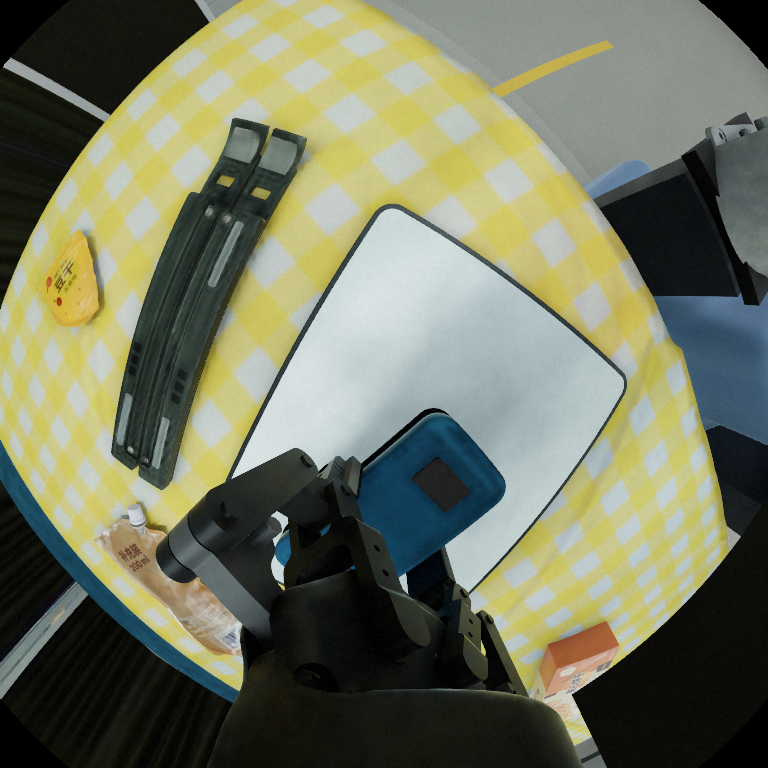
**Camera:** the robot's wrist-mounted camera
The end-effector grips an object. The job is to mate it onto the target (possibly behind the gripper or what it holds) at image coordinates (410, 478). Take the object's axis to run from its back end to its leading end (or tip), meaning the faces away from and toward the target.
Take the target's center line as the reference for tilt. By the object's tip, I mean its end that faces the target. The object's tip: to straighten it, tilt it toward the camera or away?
Toward, by 4°.
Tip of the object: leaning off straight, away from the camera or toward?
Away
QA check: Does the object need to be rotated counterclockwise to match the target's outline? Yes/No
Yes
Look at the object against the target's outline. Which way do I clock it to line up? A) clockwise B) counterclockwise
B
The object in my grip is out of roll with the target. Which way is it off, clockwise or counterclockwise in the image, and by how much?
Clockwise, by 17°.
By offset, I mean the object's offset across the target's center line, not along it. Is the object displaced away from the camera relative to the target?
No
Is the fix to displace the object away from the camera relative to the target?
Yes
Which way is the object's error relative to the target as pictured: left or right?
Left
